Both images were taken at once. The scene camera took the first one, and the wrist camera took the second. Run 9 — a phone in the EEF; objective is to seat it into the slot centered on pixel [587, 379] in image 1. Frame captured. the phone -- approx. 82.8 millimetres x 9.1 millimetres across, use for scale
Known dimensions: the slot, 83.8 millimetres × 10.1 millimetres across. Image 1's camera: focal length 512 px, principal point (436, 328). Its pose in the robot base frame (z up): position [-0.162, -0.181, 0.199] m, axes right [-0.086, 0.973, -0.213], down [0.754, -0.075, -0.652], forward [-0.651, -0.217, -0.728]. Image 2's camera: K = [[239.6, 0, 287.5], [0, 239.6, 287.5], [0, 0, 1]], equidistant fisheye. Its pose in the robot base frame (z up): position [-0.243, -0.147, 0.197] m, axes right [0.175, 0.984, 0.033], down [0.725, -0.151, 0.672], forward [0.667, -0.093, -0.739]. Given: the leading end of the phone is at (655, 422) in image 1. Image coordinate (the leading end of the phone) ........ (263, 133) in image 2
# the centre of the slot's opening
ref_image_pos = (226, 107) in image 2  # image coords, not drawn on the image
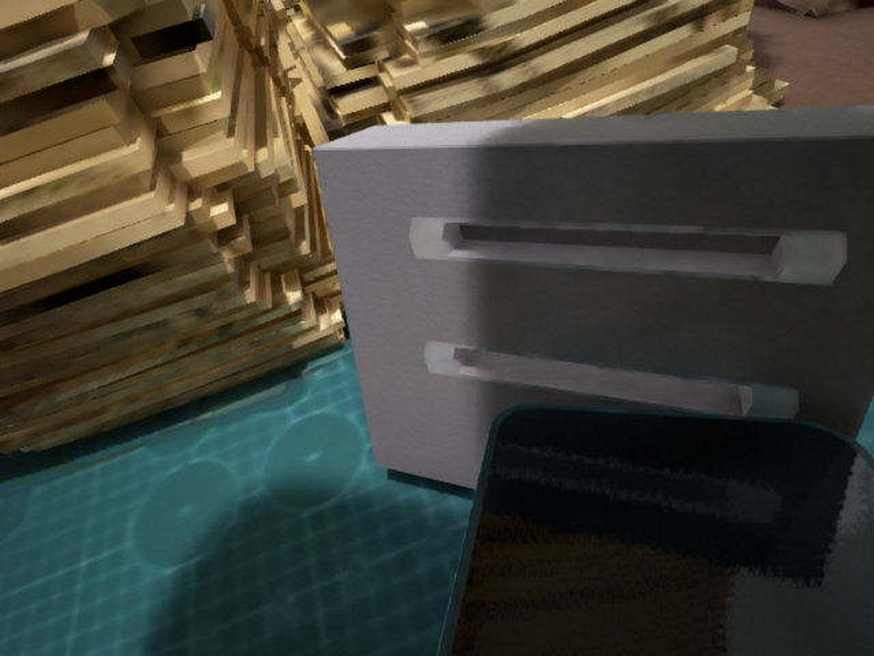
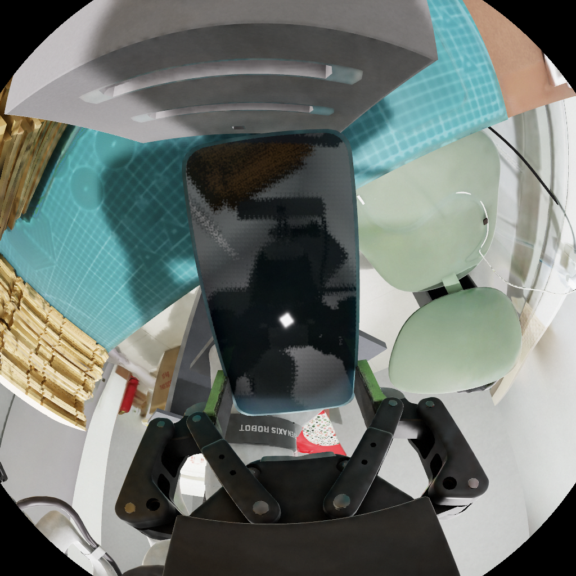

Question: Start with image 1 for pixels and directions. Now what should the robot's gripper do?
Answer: Tilt the phone's back end 8.7 degrees left and 3.7 degrees to the far side, pivoting on its leading end. Move the phone 18.8 mm left and 0.7 mm to the far side. Then push it straight in.

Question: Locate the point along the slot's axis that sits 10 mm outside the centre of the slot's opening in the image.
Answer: (582, 399)

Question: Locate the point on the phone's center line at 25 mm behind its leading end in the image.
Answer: (671, 493)

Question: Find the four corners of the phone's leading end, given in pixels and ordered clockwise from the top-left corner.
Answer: (515, 400), (818, 417), (809, 447), (516, 426)

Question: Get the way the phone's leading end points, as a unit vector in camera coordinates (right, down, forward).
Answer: [0.23, -0.44, 0.87]

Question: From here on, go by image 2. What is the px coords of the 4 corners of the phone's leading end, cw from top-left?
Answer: (189, 144), (338, 126), (334, 131), (195, 148)

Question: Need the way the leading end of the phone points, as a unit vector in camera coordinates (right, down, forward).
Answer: [-0.10, -0.94, -0.33]

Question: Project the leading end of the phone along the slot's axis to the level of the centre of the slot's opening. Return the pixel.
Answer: (265, 106)

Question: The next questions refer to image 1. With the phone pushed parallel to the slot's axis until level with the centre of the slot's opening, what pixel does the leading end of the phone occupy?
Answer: (656, 389)
